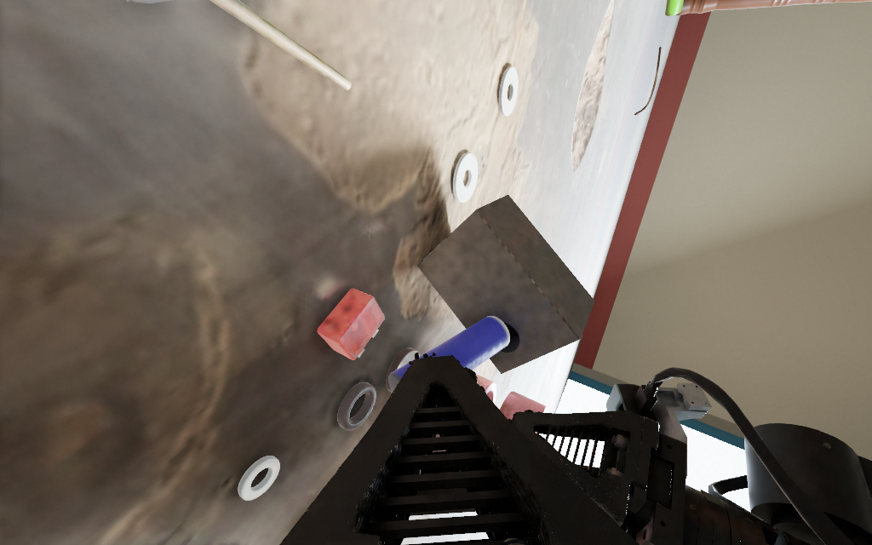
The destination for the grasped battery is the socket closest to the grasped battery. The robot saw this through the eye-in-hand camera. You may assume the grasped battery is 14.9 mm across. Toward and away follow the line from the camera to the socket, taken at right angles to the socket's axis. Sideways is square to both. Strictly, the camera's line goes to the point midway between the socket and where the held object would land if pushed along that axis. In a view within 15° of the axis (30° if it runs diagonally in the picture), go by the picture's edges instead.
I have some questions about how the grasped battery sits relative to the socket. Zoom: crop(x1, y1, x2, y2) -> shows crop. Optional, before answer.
crop(470, 280, 570, 380)
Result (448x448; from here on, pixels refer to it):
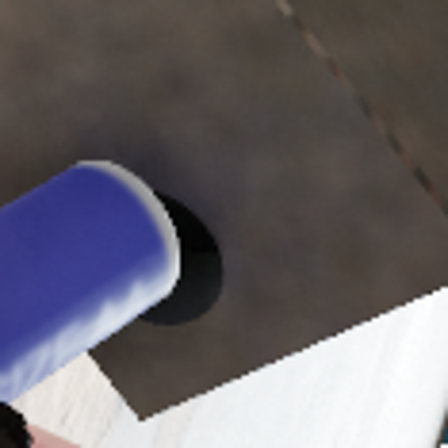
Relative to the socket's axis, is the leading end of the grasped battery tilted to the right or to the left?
right
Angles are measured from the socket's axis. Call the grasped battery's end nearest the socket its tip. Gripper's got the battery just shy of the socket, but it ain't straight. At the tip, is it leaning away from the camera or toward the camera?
Toward
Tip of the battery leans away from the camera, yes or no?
No
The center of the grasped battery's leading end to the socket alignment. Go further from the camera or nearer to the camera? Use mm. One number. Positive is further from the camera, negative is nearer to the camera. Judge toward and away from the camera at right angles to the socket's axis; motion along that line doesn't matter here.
4
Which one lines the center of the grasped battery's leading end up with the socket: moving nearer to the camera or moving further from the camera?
further
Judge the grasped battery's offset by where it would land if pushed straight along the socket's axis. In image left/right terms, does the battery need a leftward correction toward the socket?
No
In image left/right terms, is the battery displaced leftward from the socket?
Yes
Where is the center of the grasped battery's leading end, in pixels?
(132, 222)
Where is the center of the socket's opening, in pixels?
(147, 256)
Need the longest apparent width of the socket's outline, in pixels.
162 px
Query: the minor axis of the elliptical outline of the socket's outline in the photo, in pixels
122 px
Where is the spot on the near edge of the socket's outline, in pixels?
(185, 206)
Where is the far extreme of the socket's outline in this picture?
(110, 303)
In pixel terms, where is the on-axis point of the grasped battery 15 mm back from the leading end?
(23, 290)
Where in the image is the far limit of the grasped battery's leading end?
(108, 259)
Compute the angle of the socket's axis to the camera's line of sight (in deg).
38.7°
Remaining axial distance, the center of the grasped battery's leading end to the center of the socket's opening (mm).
2 mm
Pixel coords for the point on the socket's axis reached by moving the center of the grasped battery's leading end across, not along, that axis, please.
(138, 268)
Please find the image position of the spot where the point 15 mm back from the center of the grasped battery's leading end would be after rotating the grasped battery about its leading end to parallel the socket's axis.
(68, 303)
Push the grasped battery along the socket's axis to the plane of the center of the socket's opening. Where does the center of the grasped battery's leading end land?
(141, 210)
